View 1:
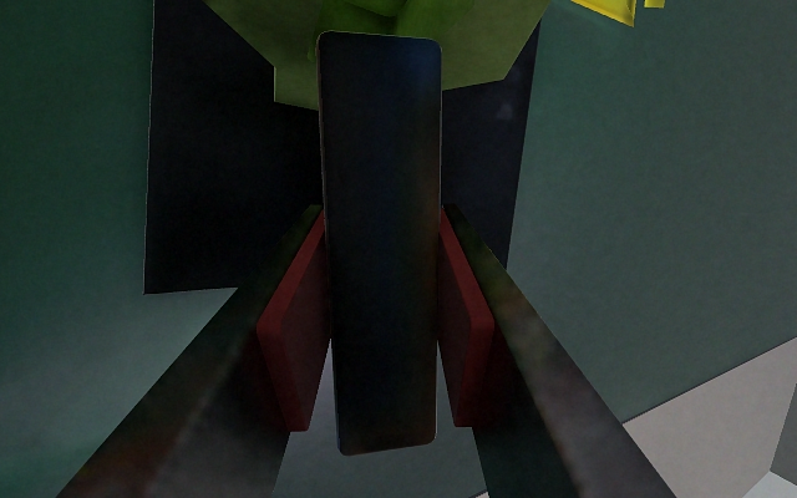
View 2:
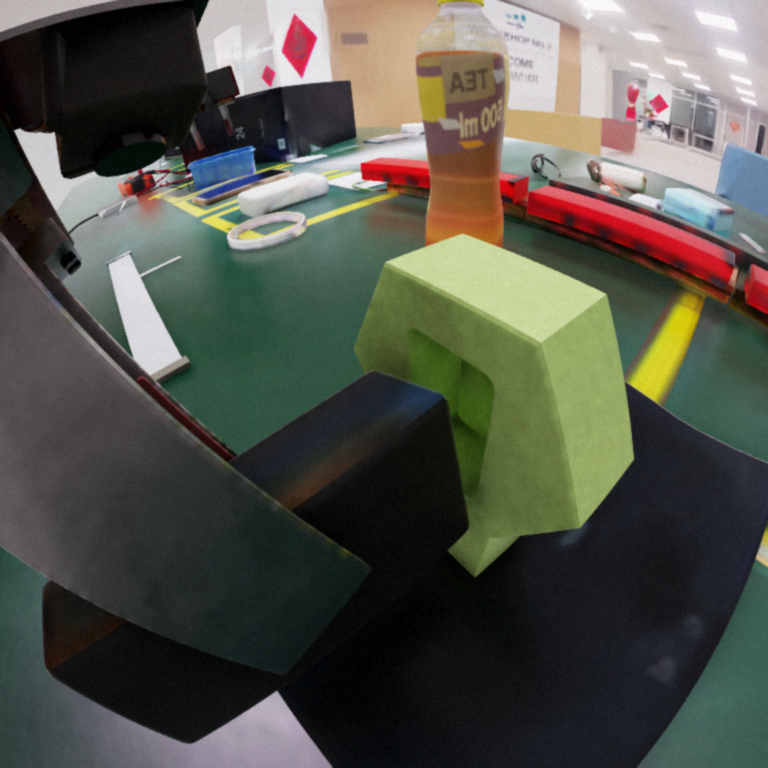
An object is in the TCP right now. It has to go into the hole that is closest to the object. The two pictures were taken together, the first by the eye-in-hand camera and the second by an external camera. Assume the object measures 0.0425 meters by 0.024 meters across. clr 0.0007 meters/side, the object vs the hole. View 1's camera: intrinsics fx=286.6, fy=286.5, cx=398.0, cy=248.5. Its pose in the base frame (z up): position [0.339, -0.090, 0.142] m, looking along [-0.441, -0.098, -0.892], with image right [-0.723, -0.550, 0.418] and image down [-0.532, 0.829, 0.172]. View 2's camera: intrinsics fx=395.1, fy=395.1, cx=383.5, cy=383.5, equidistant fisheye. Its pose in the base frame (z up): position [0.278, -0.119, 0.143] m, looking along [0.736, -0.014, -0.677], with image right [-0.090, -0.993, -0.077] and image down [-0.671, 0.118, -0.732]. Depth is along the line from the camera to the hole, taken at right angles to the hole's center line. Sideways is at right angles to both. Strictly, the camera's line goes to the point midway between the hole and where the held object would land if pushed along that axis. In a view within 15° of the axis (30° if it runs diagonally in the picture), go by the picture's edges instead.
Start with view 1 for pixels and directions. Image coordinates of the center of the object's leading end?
[373, 76]
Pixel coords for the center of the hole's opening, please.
[374, 36]
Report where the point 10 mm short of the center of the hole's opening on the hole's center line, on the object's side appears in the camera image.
[372, 83]
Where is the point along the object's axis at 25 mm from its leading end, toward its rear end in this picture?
[375, 179]
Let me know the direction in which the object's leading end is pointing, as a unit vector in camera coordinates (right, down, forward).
[-0.01, -0.98, -0.17]
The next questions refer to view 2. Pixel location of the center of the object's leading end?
[427, 451]
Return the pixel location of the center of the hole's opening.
[445, 422]
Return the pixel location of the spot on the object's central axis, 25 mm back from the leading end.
[346, 516]
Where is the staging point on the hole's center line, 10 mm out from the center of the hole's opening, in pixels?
[413, 444]
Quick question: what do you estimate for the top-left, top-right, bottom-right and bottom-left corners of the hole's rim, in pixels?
[407, 323], [496, 380], [474, 503], [413, 448]
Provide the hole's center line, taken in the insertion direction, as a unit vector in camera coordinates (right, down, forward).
[0.79, -0.46, 0.40]
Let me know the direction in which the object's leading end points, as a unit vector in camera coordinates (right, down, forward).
[0.74, -0.49, 0.47]
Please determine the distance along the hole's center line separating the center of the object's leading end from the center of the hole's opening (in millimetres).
7
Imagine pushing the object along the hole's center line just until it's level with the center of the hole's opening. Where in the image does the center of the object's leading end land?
[449, 436]
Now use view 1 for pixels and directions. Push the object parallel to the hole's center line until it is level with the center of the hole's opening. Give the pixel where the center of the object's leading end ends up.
[375, 46]
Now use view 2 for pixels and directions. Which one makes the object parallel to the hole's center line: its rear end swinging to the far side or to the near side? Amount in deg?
3 degrees to the far side
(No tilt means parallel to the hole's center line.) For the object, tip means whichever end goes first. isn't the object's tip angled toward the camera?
no
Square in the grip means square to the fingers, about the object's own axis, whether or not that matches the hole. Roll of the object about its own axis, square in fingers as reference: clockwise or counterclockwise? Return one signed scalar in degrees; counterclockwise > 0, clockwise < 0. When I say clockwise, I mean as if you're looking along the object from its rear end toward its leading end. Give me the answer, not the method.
-8
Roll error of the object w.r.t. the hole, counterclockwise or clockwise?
counterclockwise
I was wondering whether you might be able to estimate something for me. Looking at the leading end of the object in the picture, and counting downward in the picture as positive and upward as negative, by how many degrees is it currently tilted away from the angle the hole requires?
-4°
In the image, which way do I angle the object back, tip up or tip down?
Tip down
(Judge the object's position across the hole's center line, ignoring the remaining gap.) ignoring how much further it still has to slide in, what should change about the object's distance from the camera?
make it closer
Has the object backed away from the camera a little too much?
Yes
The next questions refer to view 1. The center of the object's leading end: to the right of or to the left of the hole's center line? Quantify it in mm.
0 mm
